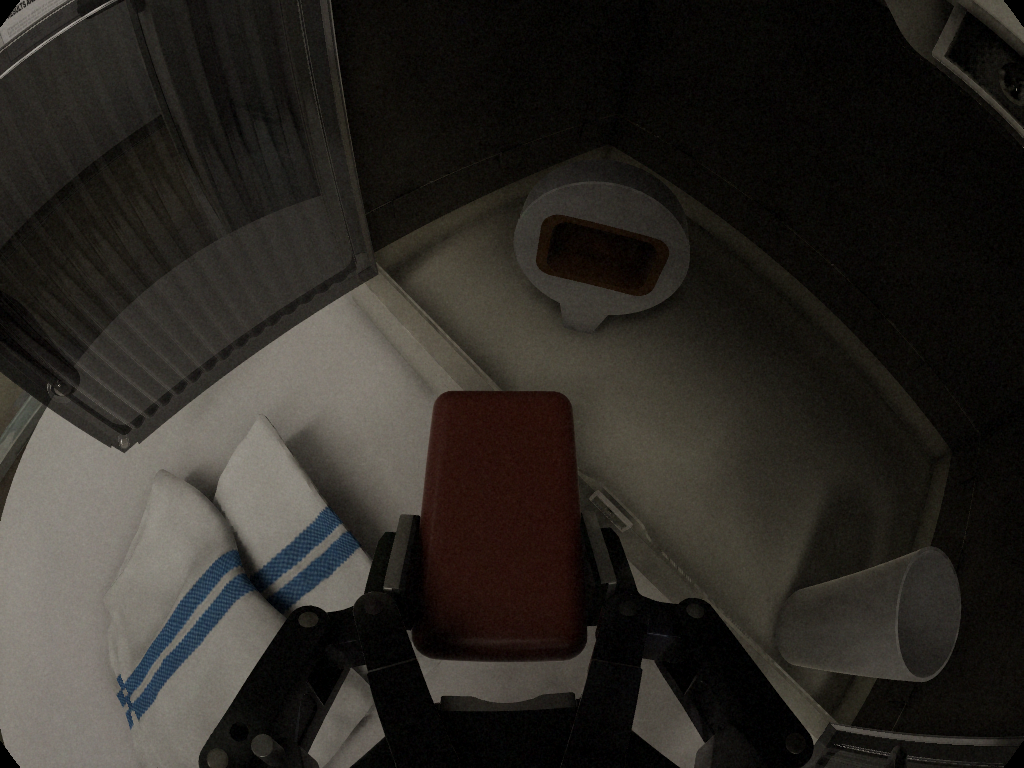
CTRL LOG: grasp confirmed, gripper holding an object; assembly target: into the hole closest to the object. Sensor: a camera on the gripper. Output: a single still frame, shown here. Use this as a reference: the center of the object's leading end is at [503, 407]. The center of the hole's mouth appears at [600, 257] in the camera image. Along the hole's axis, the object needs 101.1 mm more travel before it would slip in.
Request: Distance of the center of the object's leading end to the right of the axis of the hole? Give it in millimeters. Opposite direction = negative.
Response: -30.2
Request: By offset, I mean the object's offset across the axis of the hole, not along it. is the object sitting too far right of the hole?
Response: no
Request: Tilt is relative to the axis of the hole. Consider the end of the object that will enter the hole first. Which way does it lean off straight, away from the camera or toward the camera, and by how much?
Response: Away from the camera, 7°
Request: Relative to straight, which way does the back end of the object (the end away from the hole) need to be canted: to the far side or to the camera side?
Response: Far side
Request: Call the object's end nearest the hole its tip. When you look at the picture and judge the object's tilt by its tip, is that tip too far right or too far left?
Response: The tip is too far left.
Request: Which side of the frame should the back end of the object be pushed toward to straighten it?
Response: Left
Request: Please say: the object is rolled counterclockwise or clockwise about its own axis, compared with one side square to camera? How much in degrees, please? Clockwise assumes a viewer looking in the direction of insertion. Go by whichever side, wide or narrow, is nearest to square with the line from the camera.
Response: counterclockwise, 1°
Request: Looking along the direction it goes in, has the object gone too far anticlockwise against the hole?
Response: Yes
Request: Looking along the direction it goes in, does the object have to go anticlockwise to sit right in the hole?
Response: No
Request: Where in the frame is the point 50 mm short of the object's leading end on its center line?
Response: [501, 523]
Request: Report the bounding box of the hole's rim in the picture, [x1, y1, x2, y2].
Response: [544, 219, 661, 292]
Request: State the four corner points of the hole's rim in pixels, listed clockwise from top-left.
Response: [553, 219], [661, 246], [640, 292], [544, 269]
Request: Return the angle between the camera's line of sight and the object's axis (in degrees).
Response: 57°
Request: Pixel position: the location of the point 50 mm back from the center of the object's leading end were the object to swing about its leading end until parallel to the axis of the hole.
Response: [471, 523]
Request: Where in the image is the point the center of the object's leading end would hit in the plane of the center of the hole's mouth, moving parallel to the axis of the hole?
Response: [546, 246]
